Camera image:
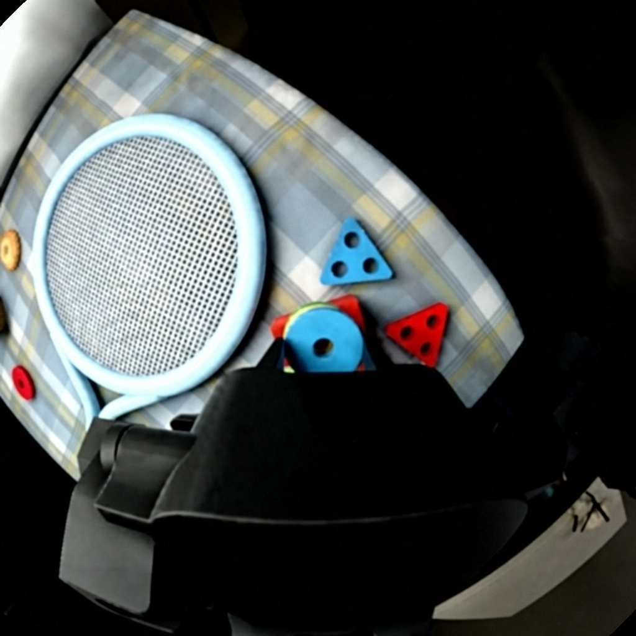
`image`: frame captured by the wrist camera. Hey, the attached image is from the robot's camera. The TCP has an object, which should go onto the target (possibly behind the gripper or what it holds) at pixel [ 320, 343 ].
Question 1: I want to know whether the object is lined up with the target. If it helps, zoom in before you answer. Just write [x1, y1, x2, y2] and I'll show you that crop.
[260, 280, 420, 440]
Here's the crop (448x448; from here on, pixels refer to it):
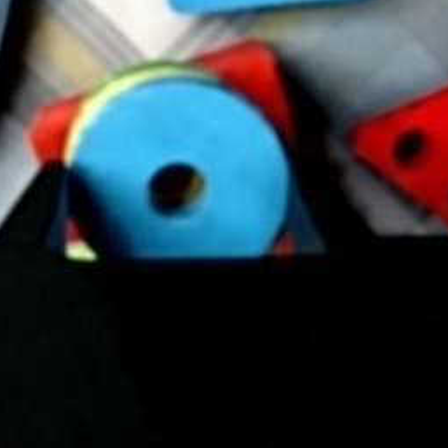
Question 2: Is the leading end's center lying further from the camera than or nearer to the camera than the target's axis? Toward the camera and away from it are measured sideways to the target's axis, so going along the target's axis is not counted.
Nearer
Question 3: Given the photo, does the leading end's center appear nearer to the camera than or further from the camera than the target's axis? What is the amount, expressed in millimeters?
1 mm nearer
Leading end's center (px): (177, 178)
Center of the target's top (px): (168, 177)
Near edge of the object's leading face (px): (166, 74)
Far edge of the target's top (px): (178, 271)
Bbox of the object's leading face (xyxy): [70, 74, 283, 274]
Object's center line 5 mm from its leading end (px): (177, 187)
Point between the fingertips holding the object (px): (170, 176)
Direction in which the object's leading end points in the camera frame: [-0.01, -0.26, 0.97]
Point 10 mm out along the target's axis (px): (169, 193)
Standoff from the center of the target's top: 6 mm
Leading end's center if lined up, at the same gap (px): (168, 185)
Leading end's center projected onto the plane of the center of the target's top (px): (176, 170)
